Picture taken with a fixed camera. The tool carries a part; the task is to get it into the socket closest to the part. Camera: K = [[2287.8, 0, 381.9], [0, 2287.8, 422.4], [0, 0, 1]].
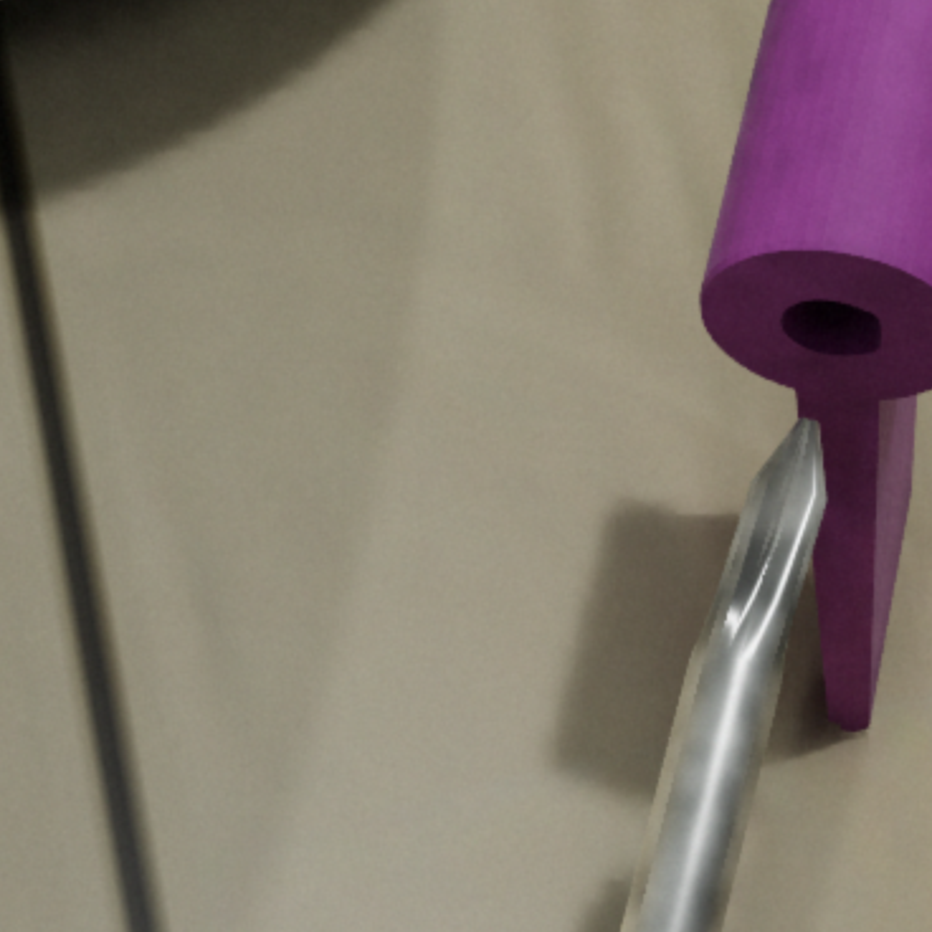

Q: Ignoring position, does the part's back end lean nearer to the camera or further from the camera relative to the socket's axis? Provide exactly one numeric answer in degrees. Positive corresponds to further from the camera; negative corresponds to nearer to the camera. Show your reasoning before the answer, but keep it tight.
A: If it were straight, the part would be seen about 60° from end-on
It's seen about 72° from end-on
Its back end leans 72 - 60 = 12° further from the camera, so its leading end points nearer to the camera
Answer: 12
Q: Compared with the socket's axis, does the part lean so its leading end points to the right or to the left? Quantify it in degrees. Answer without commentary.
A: 2° right
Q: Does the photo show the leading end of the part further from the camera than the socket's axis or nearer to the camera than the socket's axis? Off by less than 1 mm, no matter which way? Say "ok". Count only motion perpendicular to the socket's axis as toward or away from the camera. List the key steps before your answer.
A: Leading end at (808, 421), socket at (833, 328)
Gap along the axis ≈ 7.0 mm
Pushed straight in, it lands at (827, 326)
Its miss has a component of 0.7 px nearer to the camera
Scale that way ≈ 8.55 px/mm
Offset = 0.7 / 8.55 = 0.1 mm
Answer: ok
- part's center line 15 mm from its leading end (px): (749, 653)
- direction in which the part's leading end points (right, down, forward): [0.28, -0.92, 0.26]
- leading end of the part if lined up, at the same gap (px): (814, 423)
